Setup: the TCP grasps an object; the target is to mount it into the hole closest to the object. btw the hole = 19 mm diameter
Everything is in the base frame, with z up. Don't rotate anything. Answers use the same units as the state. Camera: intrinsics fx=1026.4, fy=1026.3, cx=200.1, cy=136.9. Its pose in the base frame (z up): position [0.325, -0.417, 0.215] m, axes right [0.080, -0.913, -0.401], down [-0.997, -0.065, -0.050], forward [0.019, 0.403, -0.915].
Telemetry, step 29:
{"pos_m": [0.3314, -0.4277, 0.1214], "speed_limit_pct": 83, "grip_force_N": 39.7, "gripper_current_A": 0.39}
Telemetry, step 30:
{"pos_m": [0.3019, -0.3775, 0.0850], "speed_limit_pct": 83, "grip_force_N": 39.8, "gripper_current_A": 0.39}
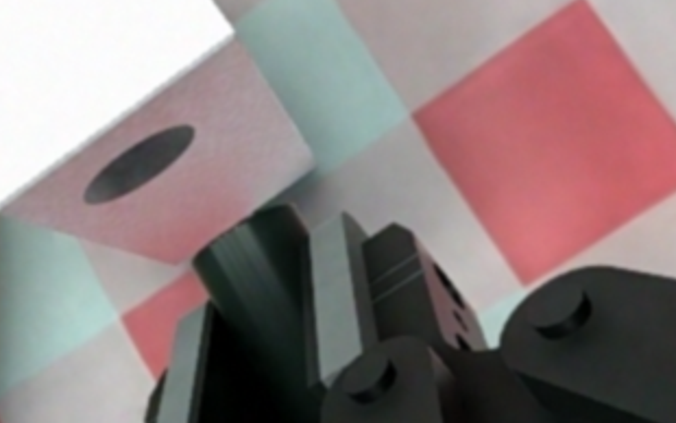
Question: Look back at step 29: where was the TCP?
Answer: [0.3314, -0.4277, 0.1214]

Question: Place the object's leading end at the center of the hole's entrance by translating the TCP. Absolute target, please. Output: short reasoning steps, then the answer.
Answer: Now at [0.3019, -0.3775, 0.0850]
Move by [0.0078, 0.0178, -0.0034]
x: 0.3019 + 0.0078 = 0.3097
y: -0.3775 + 0.0178 = -0.3597
z: 0.0850 - 0.0034 = 0.0816
=> [0.3097, -0.3597, 0.0816]

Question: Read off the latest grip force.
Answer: 39.8 N
